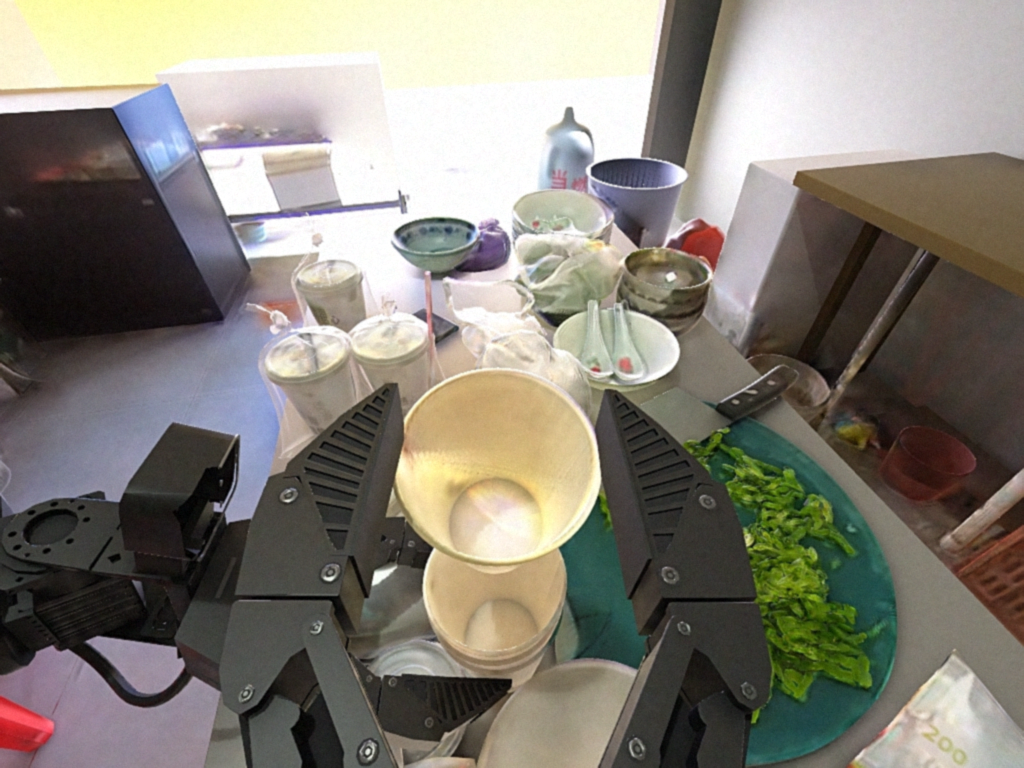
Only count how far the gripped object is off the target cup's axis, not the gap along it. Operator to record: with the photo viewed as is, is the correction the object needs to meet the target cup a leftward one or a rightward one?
Leftward
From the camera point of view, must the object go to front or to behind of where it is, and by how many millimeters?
To front, 21.1 mm
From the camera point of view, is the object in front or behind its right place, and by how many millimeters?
Behind, 21.1 mm
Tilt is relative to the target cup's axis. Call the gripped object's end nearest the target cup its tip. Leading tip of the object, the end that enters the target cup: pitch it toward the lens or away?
Toward the lens
